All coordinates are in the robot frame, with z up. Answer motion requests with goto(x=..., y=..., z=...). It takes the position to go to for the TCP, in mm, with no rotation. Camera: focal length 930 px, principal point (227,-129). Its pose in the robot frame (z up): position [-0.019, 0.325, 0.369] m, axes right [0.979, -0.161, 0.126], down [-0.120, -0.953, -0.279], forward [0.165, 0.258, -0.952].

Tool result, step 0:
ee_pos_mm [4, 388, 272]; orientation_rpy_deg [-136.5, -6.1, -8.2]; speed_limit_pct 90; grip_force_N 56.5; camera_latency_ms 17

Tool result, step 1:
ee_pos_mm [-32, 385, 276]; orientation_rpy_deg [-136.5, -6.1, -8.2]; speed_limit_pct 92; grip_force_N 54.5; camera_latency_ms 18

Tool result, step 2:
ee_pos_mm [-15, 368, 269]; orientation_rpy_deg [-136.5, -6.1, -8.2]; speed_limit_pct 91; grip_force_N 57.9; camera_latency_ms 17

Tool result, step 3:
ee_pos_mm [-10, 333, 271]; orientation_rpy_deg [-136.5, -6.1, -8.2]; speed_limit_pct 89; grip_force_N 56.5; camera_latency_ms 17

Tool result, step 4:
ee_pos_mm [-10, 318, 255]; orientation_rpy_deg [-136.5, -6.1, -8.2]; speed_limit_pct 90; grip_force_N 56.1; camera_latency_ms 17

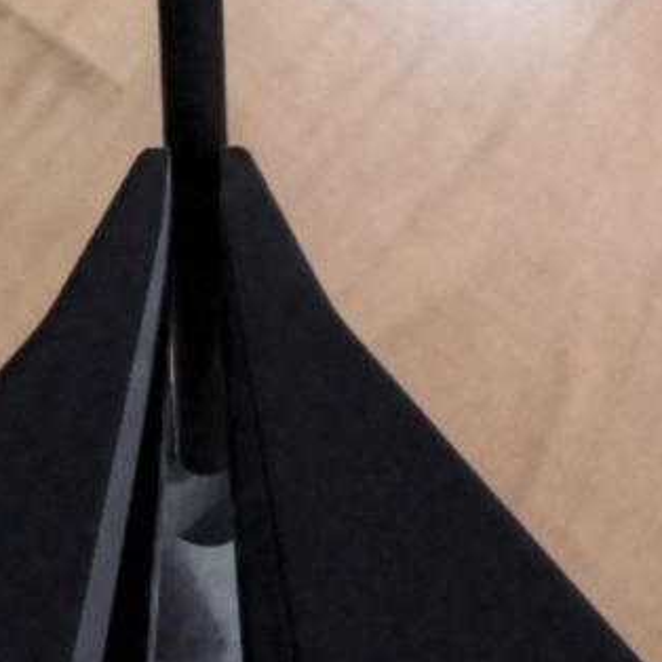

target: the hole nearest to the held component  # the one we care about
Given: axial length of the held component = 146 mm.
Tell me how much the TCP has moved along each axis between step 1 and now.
[22, -67, -21]
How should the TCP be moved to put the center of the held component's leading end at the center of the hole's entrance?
goto(x=-11, y=314, z=258)
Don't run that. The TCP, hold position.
goto(x=-10, y=318, z=255)
